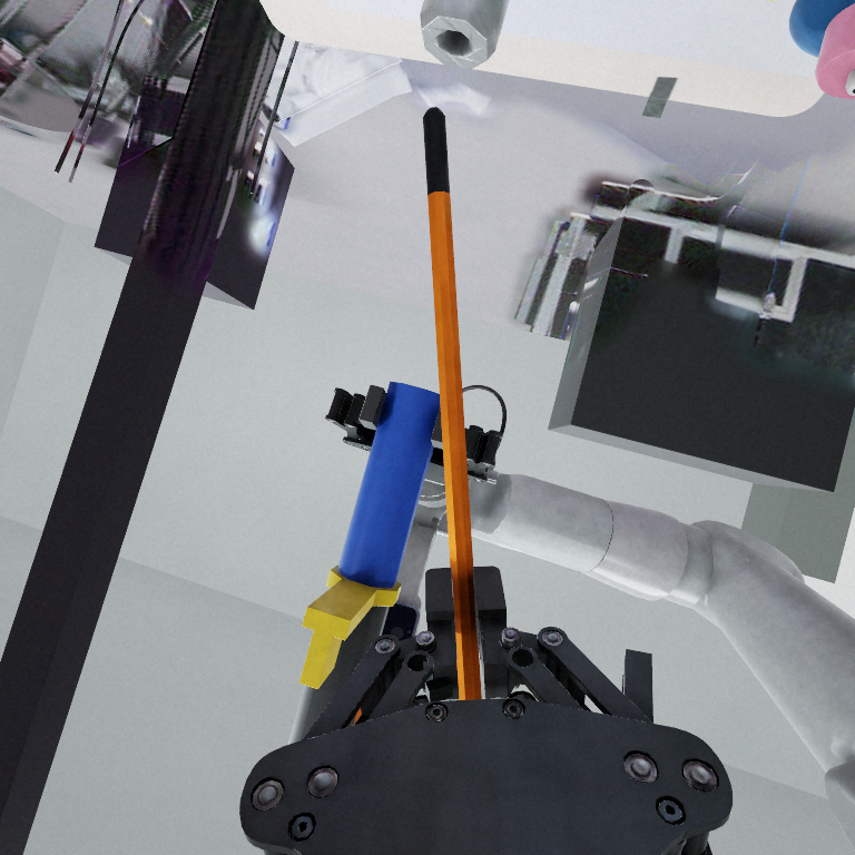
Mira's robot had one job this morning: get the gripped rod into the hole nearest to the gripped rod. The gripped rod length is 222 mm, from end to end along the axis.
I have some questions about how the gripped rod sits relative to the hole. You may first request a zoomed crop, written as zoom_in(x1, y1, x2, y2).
zoom_in(340, 10, 590, 260)
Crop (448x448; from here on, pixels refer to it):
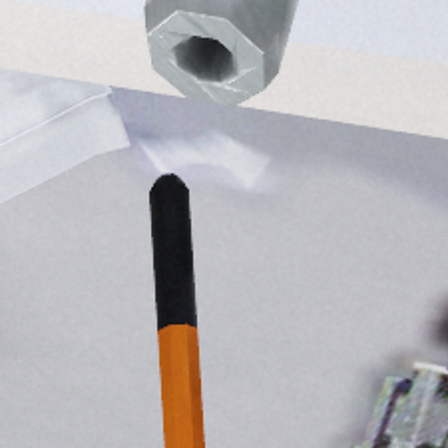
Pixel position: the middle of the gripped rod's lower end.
(168, 179)
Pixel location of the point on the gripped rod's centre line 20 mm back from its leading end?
(174, 290)
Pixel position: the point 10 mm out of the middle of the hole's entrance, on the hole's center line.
(191, 116)
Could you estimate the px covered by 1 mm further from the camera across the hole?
3.9
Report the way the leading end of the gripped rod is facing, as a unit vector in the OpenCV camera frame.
[-0.06, -1.00, 0.04]
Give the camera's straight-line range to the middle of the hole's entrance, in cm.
21.3 cm
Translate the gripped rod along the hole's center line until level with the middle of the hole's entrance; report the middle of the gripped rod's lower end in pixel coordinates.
(201, 61)
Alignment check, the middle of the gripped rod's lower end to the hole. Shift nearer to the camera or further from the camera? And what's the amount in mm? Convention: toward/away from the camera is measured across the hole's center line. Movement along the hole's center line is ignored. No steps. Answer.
0.2 mm nearer
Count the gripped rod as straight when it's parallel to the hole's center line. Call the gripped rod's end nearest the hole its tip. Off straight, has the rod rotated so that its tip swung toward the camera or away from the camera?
Away from the camera
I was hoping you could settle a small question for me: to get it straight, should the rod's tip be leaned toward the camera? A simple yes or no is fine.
Yes
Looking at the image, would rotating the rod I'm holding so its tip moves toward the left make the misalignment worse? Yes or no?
Yes
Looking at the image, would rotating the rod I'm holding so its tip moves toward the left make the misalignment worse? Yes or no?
Yes
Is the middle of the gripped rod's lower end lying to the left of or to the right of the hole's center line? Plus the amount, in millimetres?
0.9 mm left
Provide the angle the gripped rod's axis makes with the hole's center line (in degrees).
19.0
